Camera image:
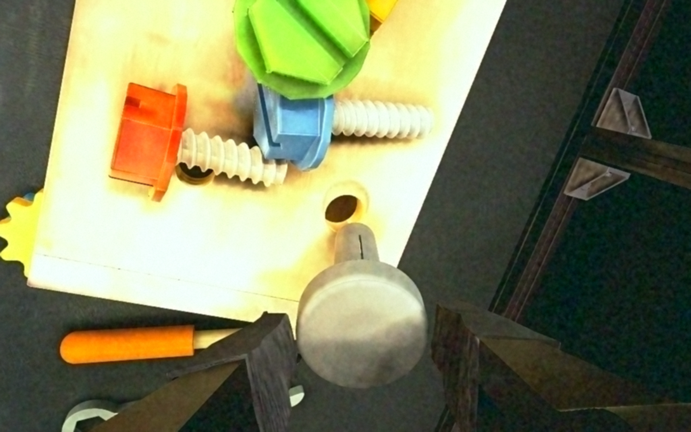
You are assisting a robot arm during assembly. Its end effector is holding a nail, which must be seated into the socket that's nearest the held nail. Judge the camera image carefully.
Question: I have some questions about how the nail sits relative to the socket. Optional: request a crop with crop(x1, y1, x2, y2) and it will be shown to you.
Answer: crop(300, 150, 470, 320)
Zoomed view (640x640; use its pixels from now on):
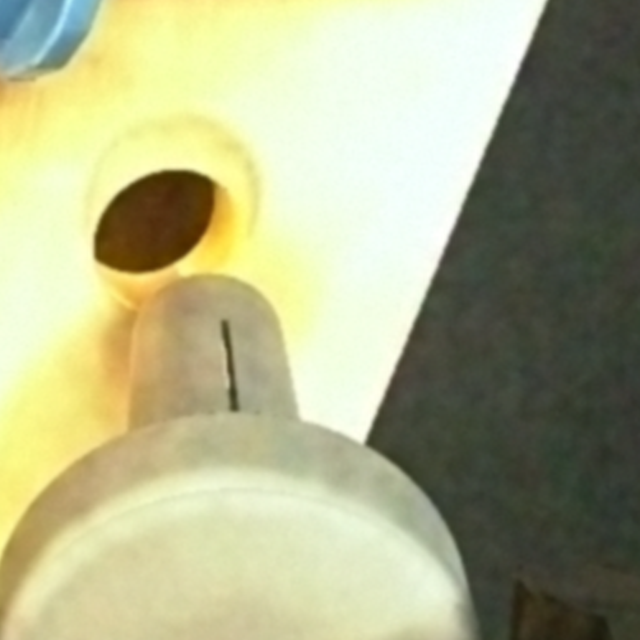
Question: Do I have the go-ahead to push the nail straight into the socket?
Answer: Not yet. Tilt the nail's tail end 13 deg right, pivoting on its leading end. Shift the nail 5.1 mm toward the top of the picture. Then slide it straight in.
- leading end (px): (207, 340)
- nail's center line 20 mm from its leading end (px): (215, 444)
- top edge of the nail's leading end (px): (208, 271)
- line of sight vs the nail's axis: 25 deg
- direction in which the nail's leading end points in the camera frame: [-0.01, -0.38, 0.93]
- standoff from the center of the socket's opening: 12.5 mm
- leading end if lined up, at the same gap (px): (202, 291)
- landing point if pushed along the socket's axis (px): (174, 290)
